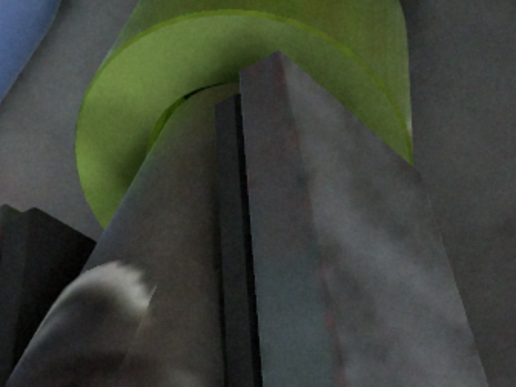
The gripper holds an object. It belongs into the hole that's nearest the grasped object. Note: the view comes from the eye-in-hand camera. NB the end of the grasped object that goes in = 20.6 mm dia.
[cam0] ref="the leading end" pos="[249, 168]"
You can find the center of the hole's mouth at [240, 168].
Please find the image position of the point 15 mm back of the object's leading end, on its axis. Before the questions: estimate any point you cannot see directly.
[216, 256]
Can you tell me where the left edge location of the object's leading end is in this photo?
[158, 141]
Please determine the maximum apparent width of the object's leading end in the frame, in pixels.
190
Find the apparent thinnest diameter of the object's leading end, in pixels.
161
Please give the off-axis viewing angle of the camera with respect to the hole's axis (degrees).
35
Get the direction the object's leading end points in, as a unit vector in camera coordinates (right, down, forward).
[0.18, -0.32, 0.93]
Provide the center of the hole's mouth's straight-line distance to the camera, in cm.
10.9 cm
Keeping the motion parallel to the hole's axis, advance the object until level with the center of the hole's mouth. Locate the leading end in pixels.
[254, 148]
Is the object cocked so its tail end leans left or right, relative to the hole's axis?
left
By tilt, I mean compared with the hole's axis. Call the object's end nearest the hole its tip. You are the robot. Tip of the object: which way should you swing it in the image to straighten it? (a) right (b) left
b
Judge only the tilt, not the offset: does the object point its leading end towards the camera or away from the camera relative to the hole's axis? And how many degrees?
1° away
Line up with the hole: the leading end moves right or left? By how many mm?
1.0 mm left
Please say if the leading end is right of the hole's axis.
yes
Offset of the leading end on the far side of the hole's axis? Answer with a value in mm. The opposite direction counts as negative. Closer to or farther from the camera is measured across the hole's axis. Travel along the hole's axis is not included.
-3.0
